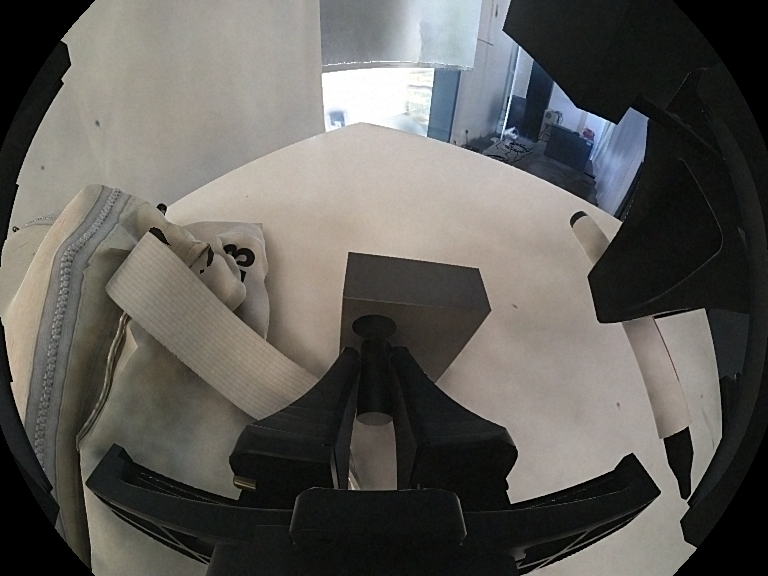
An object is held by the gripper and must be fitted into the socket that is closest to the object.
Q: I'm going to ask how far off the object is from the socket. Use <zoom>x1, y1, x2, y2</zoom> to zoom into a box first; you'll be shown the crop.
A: <zoom>280, 280, 440, 440</zoom>
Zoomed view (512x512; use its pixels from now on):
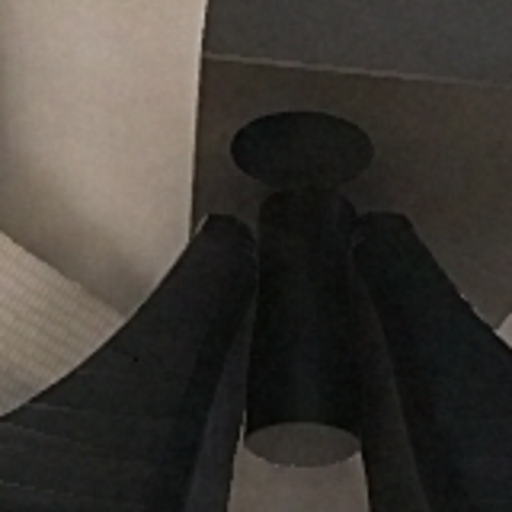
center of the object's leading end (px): (307, 217)
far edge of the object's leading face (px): (306, 247)
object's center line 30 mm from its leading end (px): (303, 406)
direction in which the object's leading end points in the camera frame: [0.00, -0.64, 0.77]
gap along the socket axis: 4 mm
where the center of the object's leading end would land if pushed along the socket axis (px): (307, 196)
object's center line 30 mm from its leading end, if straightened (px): (303, 419)
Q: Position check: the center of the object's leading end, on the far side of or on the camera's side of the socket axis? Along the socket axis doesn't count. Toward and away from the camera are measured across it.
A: far side
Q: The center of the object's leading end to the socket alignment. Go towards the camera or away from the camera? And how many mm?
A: towards, 11 mm
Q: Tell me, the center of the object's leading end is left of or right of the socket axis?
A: right
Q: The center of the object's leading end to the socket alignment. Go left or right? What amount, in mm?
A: left, 1 mm
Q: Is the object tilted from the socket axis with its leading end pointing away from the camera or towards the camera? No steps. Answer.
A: away
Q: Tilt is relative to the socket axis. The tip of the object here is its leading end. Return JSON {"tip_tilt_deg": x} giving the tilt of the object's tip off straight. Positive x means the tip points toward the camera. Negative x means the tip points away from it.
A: {"tip_tilt_deg": -9}
